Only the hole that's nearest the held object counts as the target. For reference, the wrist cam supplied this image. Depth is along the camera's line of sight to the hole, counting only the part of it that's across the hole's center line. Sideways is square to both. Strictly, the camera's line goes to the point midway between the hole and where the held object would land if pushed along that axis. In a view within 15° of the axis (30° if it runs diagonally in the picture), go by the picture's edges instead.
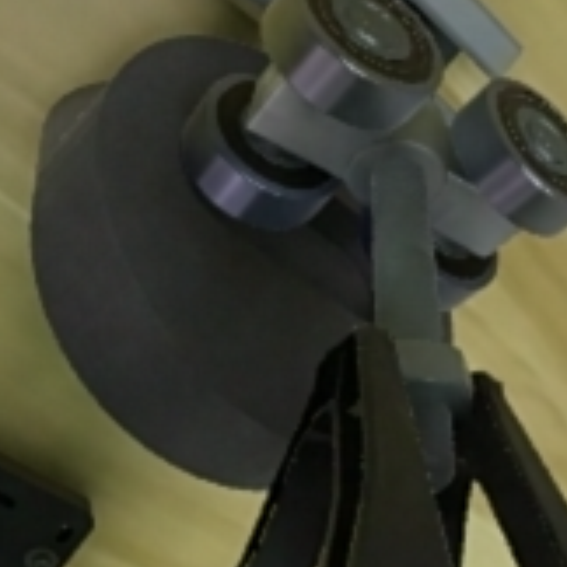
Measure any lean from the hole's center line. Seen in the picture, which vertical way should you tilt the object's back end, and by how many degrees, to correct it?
Down, 8.4°

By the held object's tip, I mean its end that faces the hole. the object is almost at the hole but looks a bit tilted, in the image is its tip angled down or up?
its tip is angled down.

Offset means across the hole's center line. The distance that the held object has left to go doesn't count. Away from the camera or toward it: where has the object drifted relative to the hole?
Toward it

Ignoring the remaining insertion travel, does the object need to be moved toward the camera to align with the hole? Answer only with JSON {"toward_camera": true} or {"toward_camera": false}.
{"toward_camera": false}

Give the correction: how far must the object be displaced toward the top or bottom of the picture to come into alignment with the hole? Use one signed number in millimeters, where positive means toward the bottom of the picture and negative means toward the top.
-2 mm

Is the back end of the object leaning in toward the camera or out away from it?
toward

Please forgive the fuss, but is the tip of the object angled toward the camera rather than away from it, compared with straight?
No

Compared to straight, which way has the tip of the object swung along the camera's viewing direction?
Away from the camera
